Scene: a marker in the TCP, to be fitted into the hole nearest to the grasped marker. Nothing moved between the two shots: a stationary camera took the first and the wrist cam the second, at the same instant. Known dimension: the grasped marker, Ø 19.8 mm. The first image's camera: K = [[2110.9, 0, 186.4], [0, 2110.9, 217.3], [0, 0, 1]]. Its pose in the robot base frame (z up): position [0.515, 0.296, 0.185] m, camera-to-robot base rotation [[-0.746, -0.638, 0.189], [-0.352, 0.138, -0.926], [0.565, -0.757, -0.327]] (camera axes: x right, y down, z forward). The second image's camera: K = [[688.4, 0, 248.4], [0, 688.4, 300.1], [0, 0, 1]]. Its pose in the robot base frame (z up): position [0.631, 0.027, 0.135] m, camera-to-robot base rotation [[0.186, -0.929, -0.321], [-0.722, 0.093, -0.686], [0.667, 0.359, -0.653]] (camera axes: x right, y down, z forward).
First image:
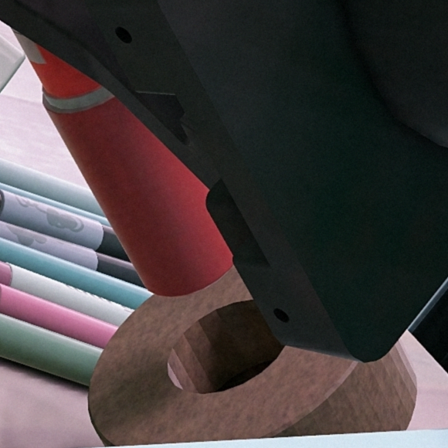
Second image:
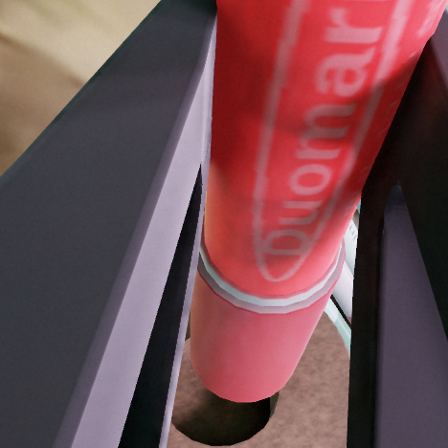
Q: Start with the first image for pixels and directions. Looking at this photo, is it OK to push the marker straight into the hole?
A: No. Move the marker 1.7 mm to the left and 3.6 mm toward the viewer. Then push it straight in.
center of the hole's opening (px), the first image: (228, 345)
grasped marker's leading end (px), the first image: (194, 263)
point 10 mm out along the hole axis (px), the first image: (207, 306)
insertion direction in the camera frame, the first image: [0.40, 0.75, 0.53]
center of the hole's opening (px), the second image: (219, 386)
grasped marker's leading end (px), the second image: (243, 351)
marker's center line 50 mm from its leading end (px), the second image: (275, 217)
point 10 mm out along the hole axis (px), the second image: (222, 371)
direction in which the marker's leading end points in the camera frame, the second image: [-0.08, 0.39, 0.92]
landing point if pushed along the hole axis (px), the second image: (237, 378)
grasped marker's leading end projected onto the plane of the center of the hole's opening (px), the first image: (231, 331)
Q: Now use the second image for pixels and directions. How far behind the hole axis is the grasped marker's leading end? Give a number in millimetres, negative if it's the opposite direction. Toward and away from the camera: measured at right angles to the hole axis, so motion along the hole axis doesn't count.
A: 2.4
